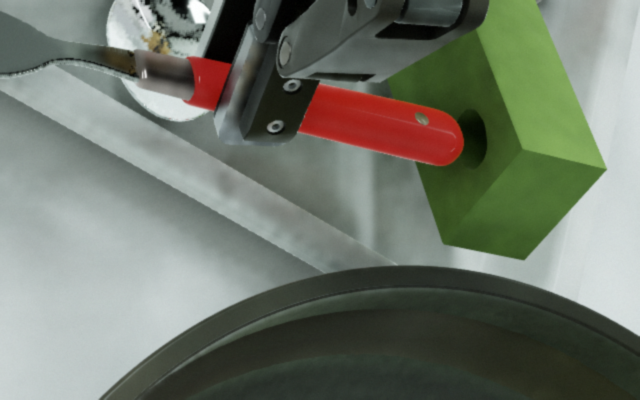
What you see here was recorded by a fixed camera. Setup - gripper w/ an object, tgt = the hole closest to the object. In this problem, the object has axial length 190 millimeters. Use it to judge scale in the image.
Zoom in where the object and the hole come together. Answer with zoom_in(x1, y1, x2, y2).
zoom_in(240, 0, 530, 290)
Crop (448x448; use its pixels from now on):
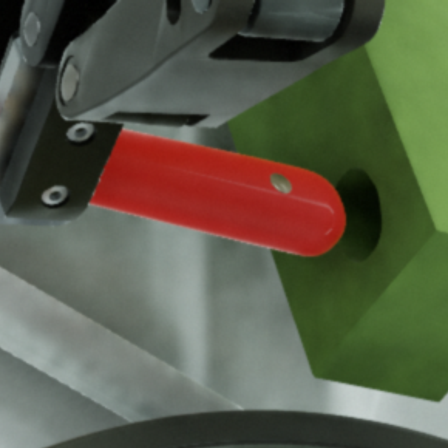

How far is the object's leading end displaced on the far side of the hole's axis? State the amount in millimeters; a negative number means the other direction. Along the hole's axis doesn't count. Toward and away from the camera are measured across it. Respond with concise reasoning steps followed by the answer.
Leading end at (338, 220), hole at (356, 214)
Gap along the axis ≈ 3.3 mm
Pushed straight in, it lands at (352, 223)
Its miss has a component of 1.7 px to the far side
Scale that way ≈ 3.13 px/mm
Offset = 1.7 / 3.13 = 0.5 mm
Answer: 0.5

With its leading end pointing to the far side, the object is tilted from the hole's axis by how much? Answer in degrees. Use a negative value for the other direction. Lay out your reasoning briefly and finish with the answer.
If it were straight, the object would be seen about 56° from end-on
It's seen about 55° from end-on
Its rear end leans 56 - 55 = 1° to the near side, so its leading end points to the far side
Answer: 1

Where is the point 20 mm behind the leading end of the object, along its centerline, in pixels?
(248, 199)

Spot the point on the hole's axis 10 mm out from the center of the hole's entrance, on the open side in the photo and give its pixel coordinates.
(312, 204)

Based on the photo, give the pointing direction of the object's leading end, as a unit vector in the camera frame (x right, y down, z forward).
[0.84, 0.17, 0.51]

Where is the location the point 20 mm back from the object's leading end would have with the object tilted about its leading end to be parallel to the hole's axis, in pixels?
(248, 199)
